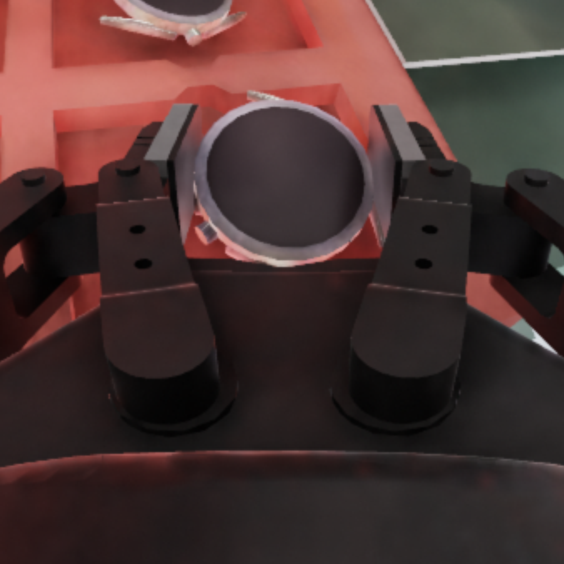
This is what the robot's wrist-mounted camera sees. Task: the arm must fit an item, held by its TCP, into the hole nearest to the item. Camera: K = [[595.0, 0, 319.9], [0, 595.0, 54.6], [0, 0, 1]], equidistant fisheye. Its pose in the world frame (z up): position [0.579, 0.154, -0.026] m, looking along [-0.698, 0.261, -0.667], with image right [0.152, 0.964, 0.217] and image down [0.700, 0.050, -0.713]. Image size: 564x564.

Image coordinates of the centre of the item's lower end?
(280, 191)

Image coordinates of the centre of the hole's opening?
(231, 198)

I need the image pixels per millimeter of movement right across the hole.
3.8

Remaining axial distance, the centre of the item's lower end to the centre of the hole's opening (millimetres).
4.0 mm

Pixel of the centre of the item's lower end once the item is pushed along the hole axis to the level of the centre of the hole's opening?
(277, 199)

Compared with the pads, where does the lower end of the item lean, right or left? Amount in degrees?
Left, 10°

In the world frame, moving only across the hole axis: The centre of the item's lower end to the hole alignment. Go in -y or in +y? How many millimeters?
-y, 12.5 mm

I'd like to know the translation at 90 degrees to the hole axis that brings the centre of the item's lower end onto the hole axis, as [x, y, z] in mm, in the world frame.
[-0.4, -12.5, 0.0]

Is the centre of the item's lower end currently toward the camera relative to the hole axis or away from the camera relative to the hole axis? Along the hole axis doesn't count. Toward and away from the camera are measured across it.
Away

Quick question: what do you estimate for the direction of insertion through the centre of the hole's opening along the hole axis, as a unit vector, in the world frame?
[0.00, 0.00, -1.00]

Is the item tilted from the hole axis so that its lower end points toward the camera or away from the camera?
Away

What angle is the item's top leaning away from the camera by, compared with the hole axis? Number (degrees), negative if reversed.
-6
